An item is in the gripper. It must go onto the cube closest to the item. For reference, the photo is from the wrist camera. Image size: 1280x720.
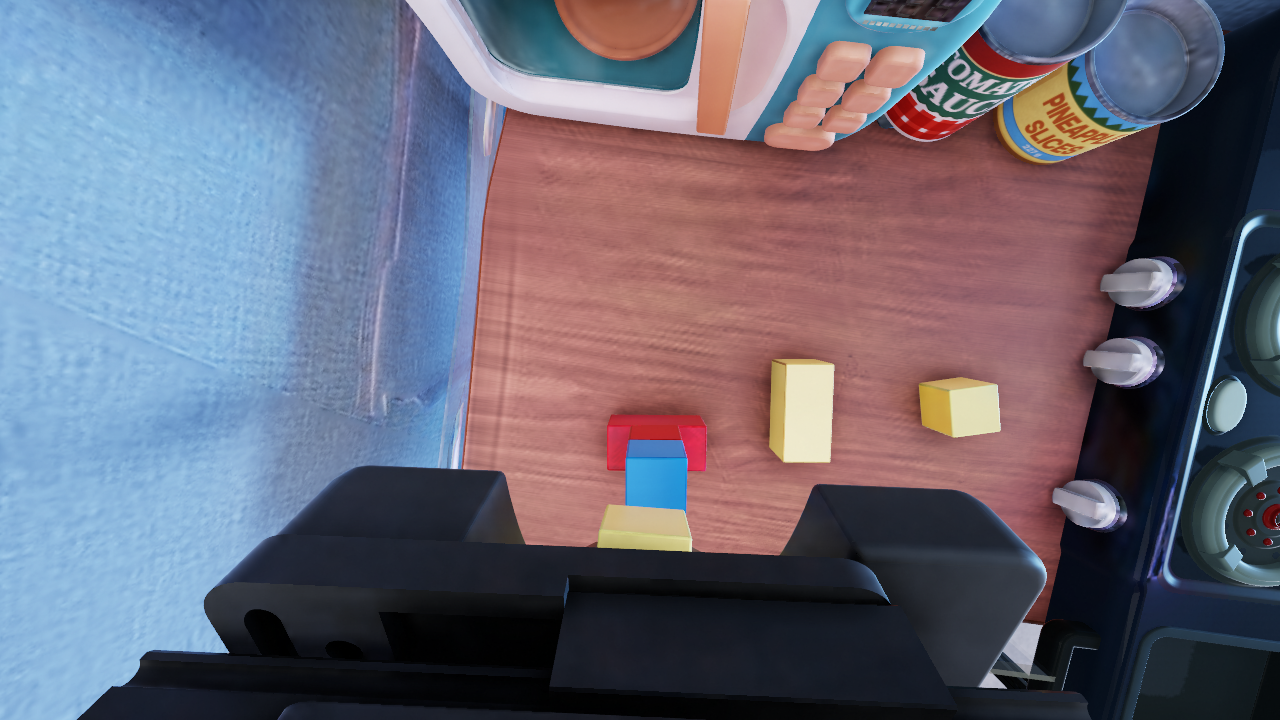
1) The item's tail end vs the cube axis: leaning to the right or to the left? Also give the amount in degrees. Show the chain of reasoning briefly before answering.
Leading end at [642, 544]
10 mm back along its center line: [642, 554]
If it were straight, that would be at [642, 559]
The difference has a component of 0.2 px to the right
At about 2.77 px/mm, that's 0.2 / 2.77 = 0.1 mm
Its tail end leans asin(0.1 / 10) = 1° that way, so its leading end points to the left
Final answer: right, 1°
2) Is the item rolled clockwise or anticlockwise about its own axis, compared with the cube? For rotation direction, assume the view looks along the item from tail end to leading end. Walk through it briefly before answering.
Across its leading end, its midline runs from [602, 541] to [682, 547]
Matched to the cube, that would run from [602, 543] to [682, 545]
So it's rolled about 3° clockwise
Final answer: clockwise
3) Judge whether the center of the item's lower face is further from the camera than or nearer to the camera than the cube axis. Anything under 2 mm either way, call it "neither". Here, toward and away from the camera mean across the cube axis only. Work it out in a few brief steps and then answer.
Leading end at [642, 544], cube at [656, 487]
Gap along the axis ≈ 35.9 mm
Pushed straight on, it lands at [643, 503]
Its miss has a component of 15.8 px further from the camera
Scale that way ≈ 2.05 px/mm
Offset = 15.8 / 2.05 = 7.7 mm
Final answer: further
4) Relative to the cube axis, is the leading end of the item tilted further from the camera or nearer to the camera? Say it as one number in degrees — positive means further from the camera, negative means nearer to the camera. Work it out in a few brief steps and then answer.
If it were straight, the item would be seen about 29° from end-on
It's seen about 21° from end-on
Its tail end leans 29 - 21 = 8° nearer to the camera, so its leading end points further from the camera
Final answer: 8
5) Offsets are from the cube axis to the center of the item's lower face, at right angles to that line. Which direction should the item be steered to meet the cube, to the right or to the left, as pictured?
It should be steered to the right.
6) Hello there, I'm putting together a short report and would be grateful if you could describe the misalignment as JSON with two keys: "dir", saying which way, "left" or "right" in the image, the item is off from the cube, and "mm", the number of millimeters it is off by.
{"dir": "left", "mm": 6.4}
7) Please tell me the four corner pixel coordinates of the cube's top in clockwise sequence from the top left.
[625, 456], [688, 457], [686, 517], [624, 516]
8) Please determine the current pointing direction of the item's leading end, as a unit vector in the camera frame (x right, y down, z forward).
[0.01, 0.06, 1.00]
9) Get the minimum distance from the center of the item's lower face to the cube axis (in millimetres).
10.0 mm
